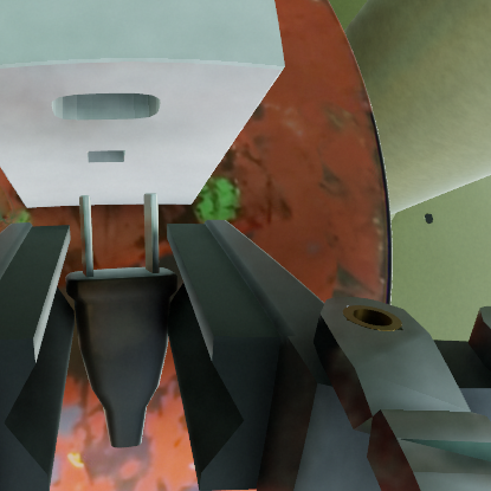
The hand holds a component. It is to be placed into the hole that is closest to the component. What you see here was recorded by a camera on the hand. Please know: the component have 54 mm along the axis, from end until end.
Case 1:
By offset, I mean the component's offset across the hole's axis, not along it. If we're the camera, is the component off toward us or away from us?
toward us
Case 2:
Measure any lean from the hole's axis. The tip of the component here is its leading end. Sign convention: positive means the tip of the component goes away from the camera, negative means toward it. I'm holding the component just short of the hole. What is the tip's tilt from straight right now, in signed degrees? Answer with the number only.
-15
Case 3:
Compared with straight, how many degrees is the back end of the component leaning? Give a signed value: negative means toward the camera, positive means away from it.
+15°
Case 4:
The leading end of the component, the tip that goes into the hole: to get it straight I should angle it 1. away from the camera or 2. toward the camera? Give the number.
1
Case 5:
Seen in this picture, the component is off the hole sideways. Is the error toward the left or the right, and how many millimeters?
Toward the right, 1.8 mm
